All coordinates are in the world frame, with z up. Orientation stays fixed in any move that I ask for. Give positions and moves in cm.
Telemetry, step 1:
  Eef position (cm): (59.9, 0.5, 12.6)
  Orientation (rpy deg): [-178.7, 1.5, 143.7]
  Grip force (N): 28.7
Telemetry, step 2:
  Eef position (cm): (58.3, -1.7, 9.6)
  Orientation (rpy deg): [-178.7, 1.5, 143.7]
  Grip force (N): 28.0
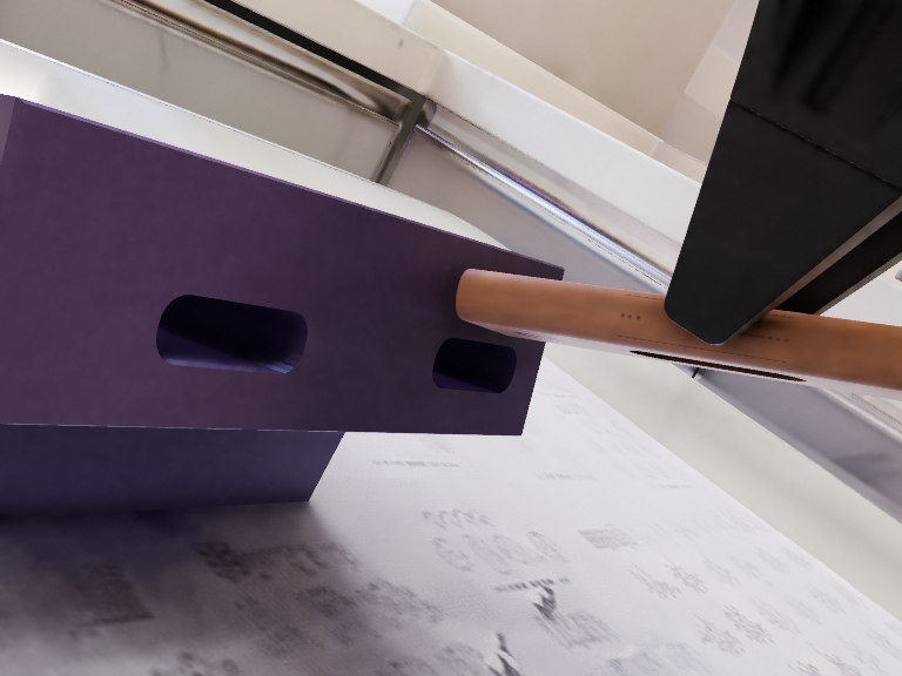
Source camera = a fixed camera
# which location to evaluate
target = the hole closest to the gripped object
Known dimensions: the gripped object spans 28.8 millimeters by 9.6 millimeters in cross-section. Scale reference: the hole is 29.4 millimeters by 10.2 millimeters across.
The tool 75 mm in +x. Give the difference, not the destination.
(7.5, 0.0, 0.0)
